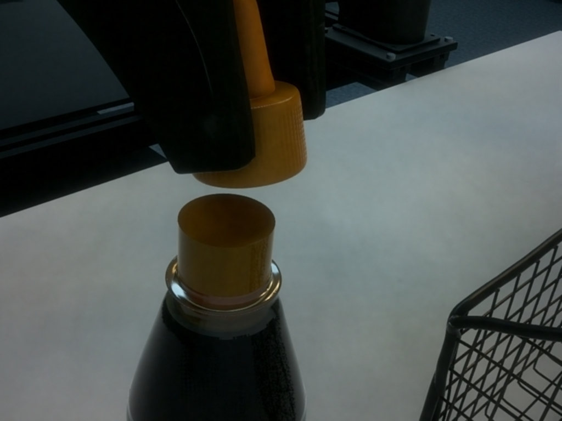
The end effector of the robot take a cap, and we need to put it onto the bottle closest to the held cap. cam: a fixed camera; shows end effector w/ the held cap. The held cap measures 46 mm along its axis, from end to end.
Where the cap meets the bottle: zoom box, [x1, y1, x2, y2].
[140, 80, 370, 310]
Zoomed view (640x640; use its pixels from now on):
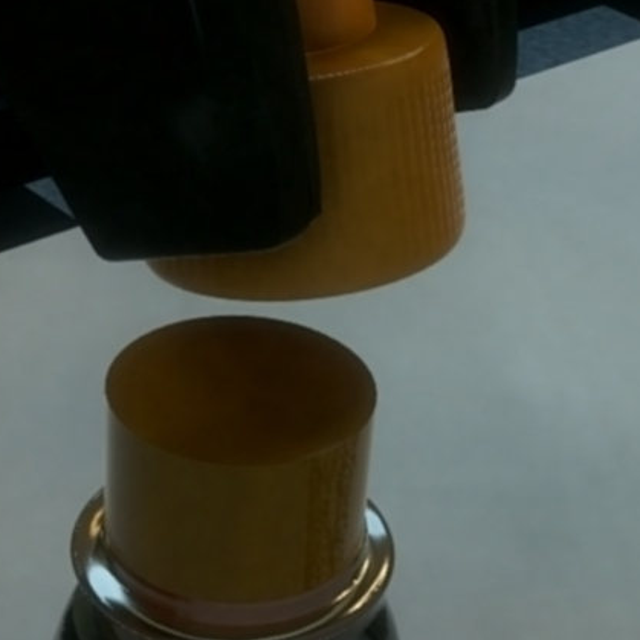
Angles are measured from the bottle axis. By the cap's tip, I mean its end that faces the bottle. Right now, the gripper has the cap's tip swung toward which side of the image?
Right
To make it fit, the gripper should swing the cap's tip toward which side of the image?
Left
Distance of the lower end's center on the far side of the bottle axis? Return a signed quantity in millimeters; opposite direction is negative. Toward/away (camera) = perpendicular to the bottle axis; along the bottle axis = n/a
+13.4
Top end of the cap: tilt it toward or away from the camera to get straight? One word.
toward
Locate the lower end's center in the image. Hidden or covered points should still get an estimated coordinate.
(303, 237)
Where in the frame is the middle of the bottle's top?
(242, 386)
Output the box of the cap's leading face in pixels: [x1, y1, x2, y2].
[140, 181, 466, 303]
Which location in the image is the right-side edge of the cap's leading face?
(466, 224)
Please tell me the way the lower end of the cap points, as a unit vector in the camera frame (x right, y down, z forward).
[0.07, 0.90, 0.43]
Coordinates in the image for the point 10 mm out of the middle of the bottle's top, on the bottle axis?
(246, 293)
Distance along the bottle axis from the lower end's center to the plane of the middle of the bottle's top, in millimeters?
8.7 mm
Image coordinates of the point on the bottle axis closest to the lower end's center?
(245, 306)
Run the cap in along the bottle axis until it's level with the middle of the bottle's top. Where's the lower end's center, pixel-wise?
(298, 314)
